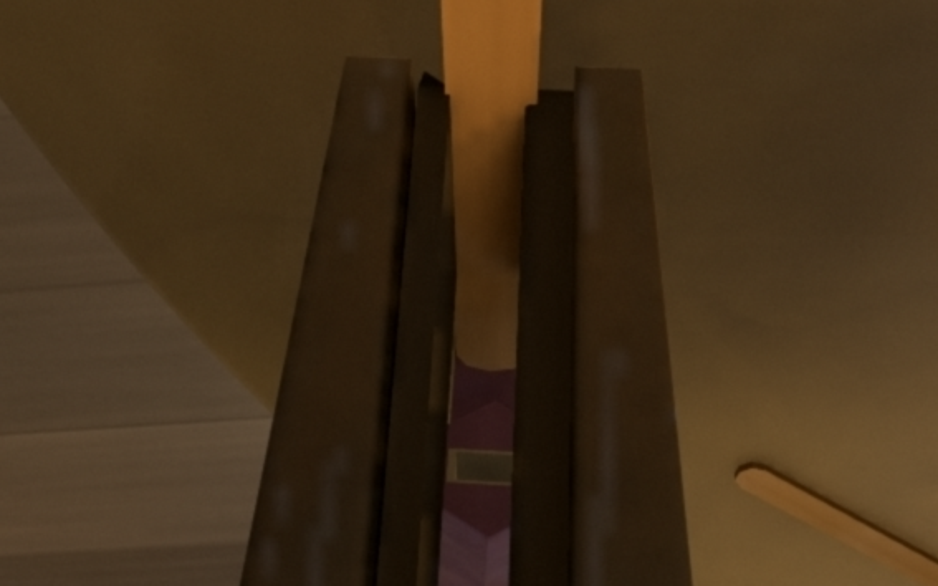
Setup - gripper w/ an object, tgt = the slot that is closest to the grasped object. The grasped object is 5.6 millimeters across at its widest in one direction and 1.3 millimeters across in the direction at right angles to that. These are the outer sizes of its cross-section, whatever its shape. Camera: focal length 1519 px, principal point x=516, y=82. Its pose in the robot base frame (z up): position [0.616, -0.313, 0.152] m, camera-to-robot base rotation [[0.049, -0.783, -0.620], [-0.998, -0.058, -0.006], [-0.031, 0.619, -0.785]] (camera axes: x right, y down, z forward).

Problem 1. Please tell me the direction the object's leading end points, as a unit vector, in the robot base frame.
[-0.95, -0.02, -0.30]

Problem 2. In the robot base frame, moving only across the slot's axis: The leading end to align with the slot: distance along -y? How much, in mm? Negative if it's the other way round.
1

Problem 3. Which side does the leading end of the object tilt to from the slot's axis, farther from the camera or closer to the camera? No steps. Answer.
closer

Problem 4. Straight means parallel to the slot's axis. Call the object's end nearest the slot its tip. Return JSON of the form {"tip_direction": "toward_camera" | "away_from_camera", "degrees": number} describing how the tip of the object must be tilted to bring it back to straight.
{"tip_direction": "away_from_camera", "degrees": 4}
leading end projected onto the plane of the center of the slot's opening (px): x=487, y=436
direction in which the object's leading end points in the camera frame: [-0.01, 0.56, 0.83]

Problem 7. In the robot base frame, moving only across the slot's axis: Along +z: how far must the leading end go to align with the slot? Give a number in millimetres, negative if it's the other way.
3
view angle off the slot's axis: 16 deg
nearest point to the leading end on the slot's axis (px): x=497, y=398
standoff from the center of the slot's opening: 20 mm

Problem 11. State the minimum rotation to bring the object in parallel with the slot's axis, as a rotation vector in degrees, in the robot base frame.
[0, -4, -1]

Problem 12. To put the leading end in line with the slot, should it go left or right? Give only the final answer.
right

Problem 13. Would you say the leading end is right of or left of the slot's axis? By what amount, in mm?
left, 1 mm

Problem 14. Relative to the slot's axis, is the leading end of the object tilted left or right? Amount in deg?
right, 1 deg

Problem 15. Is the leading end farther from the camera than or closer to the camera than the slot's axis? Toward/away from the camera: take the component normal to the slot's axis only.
farther

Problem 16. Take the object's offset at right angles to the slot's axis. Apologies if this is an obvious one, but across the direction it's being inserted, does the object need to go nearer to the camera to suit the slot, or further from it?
nearer
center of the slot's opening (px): x=492, y=467
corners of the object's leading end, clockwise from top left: x=464, y=355, x=518, y=358, x=517, y=372, x=463, y=369
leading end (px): x=491, y=363
